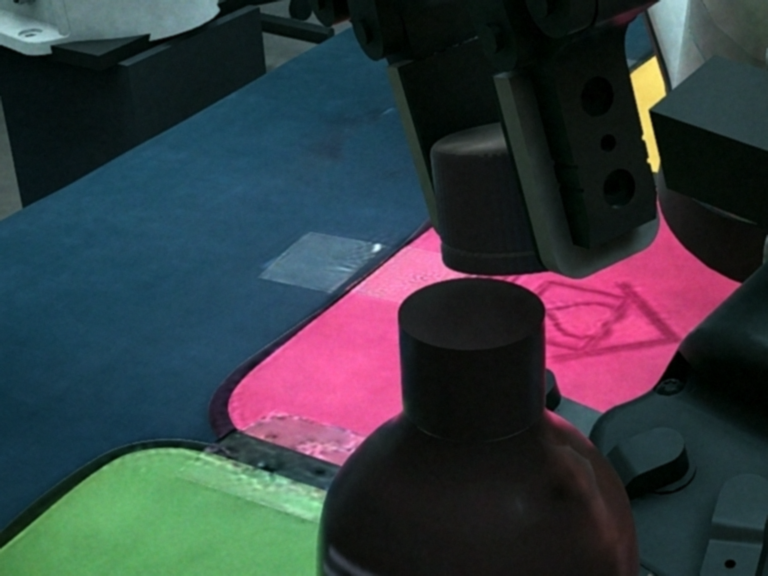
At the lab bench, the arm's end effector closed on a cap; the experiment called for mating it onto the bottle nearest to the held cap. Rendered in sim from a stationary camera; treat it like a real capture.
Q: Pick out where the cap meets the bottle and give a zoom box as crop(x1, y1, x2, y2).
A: crop(240, 50, 680, 490)
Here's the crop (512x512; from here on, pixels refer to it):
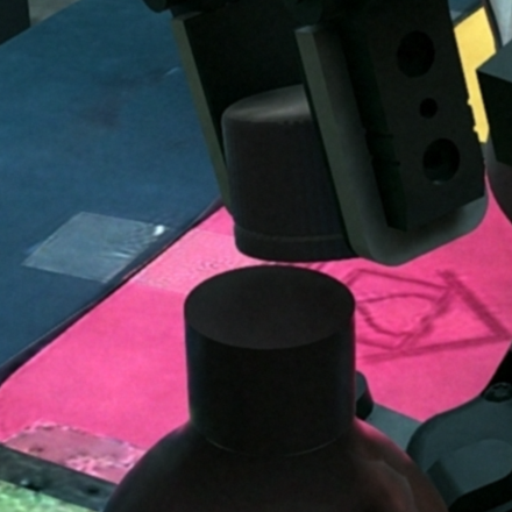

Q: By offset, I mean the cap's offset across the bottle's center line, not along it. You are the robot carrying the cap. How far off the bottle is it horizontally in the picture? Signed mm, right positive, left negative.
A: +11.3 mm

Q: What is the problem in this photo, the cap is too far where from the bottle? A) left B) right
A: B

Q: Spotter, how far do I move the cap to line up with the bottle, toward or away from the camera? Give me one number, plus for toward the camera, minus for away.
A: +2.6 mm

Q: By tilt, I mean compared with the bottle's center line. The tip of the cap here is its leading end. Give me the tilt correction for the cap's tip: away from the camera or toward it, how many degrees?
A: Away from the camera, 13°

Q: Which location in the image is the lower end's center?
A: (338, 237)

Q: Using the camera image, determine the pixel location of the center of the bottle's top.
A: (269, 304)

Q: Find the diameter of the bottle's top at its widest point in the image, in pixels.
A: 172

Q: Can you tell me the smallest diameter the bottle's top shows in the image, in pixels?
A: 84

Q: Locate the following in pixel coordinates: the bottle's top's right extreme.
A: (356, 302)

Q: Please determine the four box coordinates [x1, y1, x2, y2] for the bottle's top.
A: [183, 263, 355, 348]

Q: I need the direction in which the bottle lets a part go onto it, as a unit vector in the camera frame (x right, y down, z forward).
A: [0.06, 0.88, 0.48]

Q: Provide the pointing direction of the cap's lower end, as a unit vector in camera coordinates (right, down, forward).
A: [0.14, 0.96, 0.26]
